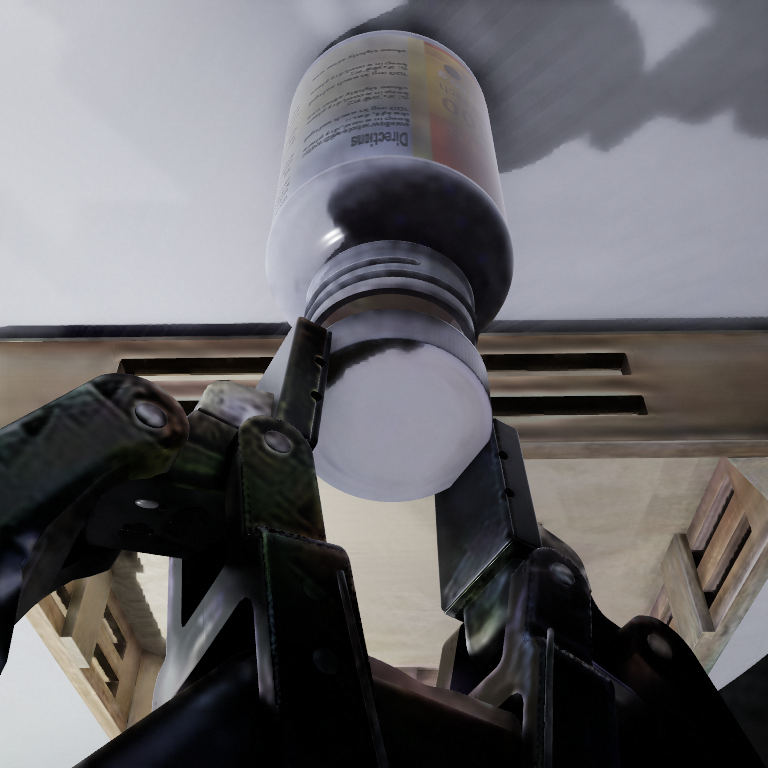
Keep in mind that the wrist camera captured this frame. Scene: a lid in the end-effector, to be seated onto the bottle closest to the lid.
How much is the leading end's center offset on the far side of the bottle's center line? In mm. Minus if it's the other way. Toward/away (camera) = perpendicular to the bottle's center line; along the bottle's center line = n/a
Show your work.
Leading end at (391,394), bottle at (390,353)
Gap along the axis ≈ 6.1 mm
Pushed straight on, it lands at (391,372)
Its miss has a component of 19.6 px further from the camera
Scale that way ≈ 3.43 px/mm
Offset = 19.6 / 3.43 = 5.7 mm
=> 5.7
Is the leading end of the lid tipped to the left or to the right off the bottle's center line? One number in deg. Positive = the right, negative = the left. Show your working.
Leading end at (391,394)
10 mm back along its center line: (391,422)
If it were straight, that would be at (391,431)
The difference has a component of 0.4 px to the left
At about 5.11 px/mm, that's 0.4 / 5.11 = 0.1 mm
Its tail end leans asin(0.1 / 10) = 1° that way, so its leading end points to the right
=> 1
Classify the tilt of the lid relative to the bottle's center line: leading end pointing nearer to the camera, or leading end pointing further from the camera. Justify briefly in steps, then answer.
Leading end at (391,394)
10 mm back along its center line: (391,422)
If it were straight, that would be at (391,431)
The difference has a component of 7.6 px nearer to the camera
At about 3.35 px/mm, that's 7.6 / 3.35 = 2.3 mm
Its tail end leans asin(2.3 / 10) = 13° that way, so its leading end points further from the camera
=> Further
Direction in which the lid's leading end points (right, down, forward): [0.01, -0.54, 0.84]
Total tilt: 13 degrees
